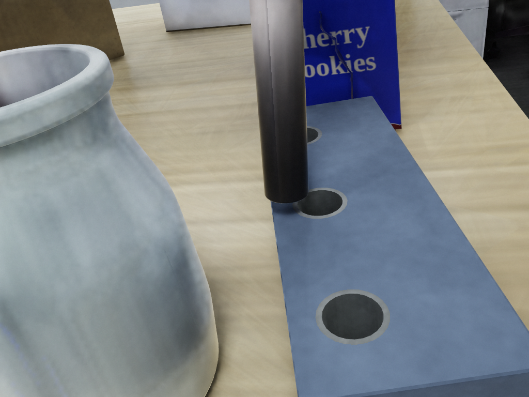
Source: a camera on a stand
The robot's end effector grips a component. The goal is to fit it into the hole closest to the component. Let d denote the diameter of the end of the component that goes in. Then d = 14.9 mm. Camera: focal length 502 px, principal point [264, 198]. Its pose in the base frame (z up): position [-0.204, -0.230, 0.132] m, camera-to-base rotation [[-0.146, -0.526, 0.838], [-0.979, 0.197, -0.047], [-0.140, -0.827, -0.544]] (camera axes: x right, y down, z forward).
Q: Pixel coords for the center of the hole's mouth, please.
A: [319, 202]

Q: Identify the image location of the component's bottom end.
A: [286, 193]

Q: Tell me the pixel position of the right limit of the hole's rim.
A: [342, 199]

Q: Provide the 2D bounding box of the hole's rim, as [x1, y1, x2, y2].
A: [297, 190, 342, 215]

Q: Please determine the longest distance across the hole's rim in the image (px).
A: 46 px

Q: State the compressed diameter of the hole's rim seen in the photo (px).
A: 26 px

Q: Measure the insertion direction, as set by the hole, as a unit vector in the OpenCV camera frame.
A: [0.14, 0.83, 0.54]

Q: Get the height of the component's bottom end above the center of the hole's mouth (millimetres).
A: 6.0 mm

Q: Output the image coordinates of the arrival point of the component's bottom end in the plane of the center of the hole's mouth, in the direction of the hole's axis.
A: [288, 208]

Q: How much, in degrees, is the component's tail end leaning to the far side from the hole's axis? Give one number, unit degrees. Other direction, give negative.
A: 6

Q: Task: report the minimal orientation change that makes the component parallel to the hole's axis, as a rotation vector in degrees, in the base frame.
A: [-5, -5, 0]

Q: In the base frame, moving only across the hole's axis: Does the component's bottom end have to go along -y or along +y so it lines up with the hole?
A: -y

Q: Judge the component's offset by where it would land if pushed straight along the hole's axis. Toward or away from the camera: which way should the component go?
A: Away from the camera

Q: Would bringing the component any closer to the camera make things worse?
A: Yes

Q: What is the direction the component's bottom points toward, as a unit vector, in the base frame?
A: [-0.09, 0.08, -0.99]

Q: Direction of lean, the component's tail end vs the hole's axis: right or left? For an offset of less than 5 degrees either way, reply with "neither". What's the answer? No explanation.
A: neither

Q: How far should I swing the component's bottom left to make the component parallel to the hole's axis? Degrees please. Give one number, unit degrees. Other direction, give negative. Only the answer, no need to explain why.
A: -4

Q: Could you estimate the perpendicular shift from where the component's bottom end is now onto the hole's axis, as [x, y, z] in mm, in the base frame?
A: [-0.3, -10.8, 0.0]
